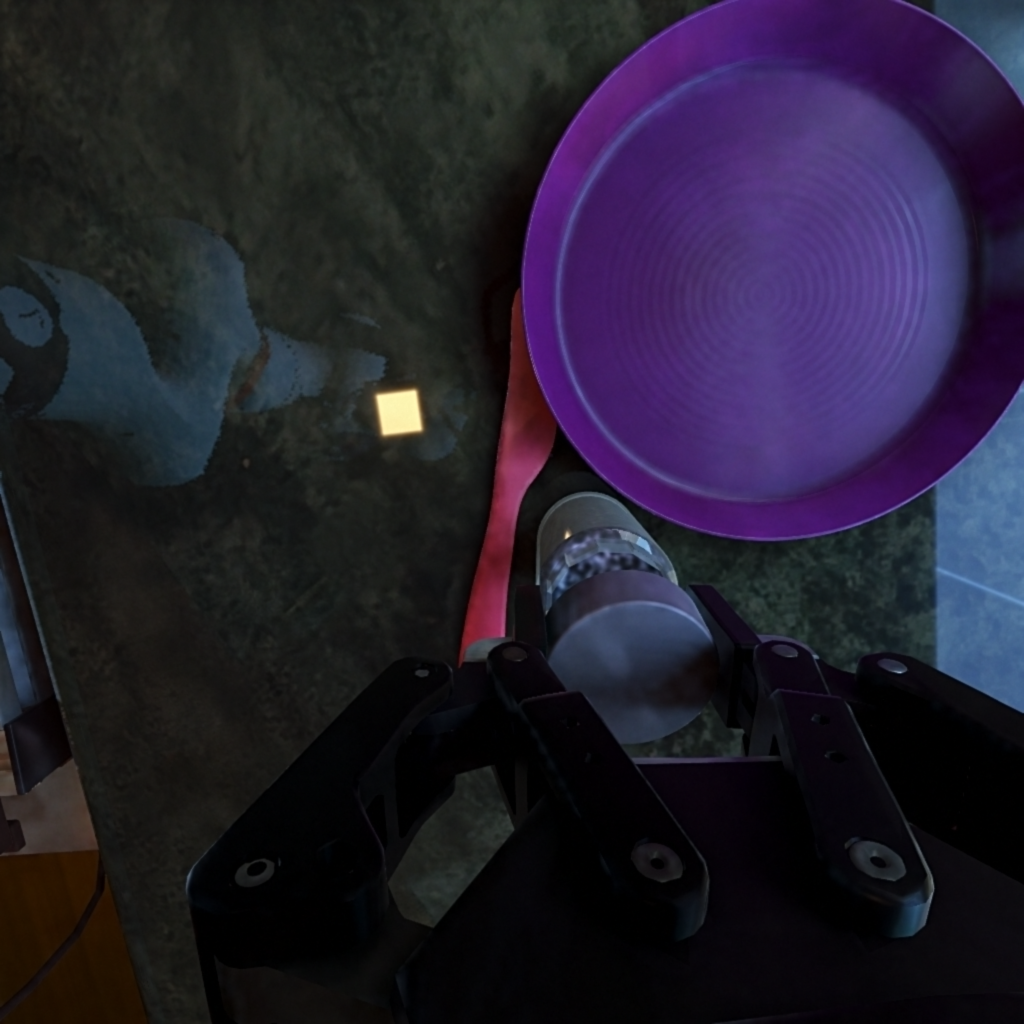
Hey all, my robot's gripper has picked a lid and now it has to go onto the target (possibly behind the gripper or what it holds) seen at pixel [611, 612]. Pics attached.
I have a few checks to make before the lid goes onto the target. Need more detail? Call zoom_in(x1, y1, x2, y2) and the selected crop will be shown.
zoom_in(460, 520, 780, 840)
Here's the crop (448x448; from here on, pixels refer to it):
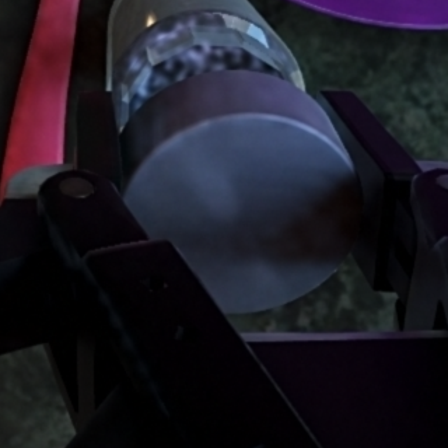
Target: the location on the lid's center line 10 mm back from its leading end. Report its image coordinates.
(234, 203)
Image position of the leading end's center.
(224, 169)
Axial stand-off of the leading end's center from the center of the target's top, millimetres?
7.7 mm
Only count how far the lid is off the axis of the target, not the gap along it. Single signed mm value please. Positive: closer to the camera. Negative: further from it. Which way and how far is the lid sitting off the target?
-5.3
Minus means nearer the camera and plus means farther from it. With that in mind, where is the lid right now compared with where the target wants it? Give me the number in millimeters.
+5.3 mm
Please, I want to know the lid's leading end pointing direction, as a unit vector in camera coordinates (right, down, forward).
[-0.01, -0.40, 0.92]
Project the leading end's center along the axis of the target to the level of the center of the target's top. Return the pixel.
(218, 153)
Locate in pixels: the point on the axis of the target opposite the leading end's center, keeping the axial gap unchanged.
(217, 143)
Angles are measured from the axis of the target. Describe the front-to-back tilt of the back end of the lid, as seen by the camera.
Leaning away from the camera
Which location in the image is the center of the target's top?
(212, 128)
